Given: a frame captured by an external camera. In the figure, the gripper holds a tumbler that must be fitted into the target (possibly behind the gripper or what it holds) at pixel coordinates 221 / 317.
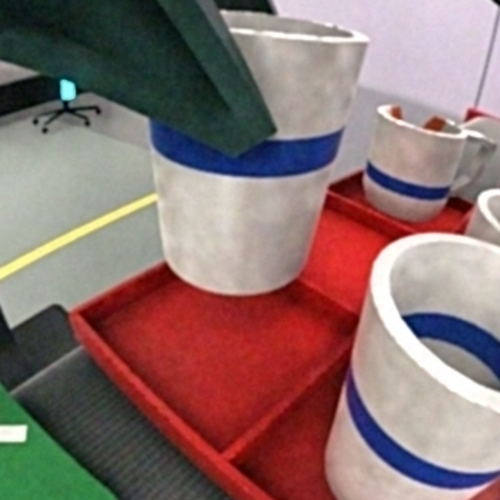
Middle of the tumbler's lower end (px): [235, 245]
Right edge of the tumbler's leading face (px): [306, 249]
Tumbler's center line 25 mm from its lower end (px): [241, 172]
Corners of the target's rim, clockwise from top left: [77, 312], [224, 235], [366, 319], [220, 455]
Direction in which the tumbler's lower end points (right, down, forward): [-0.13, 0.74, 0.66]
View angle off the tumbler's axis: 53°
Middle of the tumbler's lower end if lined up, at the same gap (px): [222, 245]
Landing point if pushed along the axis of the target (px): [232, 317]
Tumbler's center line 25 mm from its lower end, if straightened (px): [240, 170]
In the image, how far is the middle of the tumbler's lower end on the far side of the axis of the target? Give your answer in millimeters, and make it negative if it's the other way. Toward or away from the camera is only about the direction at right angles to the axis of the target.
0.3
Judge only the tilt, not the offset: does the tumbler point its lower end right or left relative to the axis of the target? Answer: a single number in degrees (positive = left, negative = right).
1
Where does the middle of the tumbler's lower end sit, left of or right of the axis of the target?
Right
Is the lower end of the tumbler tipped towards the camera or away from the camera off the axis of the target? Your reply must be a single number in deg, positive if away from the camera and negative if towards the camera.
3
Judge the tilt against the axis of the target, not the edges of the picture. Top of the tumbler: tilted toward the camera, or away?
Toward
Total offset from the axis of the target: 4.0 mm
